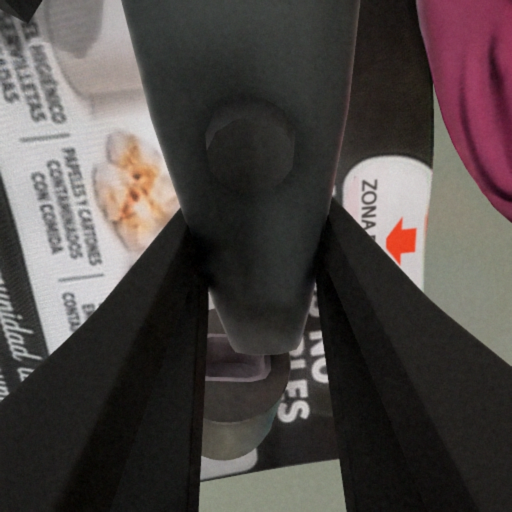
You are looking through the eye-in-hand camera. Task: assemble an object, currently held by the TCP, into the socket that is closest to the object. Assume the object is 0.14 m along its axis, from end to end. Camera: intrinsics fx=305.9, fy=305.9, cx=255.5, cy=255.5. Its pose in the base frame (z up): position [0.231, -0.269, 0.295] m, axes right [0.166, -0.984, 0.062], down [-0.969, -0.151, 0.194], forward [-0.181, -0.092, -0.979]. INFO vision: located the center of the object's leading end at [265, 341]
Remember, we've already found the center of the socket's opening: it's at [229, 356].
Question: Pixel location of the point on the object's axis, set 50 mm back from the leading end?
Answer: [261, 264]
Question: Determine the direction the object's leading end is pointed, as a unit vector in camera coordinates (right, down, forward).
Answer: [0.05, 0.60, 0.80]
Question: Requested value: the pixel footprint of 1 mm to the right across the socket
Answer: 2.7
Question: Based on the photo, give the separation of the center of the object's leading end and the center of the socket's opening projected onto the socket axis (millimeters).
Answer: 4.9 mm
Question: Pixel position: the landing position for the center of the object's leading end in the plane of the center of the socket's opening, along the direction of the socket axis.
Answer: [264, 348]
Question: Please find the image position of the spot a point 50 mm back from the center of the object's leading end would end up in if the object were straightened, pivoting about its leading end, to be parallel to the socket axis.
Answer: [289, 241]
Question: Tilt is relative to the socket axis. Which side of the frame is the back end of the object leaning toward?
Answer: Left
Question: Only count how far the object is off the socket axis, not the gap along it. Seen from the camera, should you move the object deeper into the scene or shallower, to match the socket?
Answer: Shallower
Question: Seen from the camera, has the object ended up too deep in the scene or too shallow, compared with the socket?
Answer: Too deep
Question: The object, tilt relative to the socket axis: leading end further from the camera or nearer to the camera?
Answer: further
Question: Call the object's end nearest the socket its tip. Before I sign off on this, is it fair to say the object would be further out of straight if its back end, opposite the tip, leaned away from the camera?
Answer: No
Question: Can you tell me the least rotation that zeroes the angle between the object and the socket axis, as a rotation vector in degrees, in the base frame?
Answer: [4, 10, -7]
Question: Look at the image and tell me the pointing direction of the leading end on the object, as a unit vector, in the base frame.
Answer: [-0.72, -0.21, -0.66]
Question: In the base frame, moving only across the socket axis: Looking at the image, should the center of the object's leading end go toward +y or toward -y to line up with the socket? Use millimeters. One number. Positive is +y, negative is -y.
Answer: 13.0
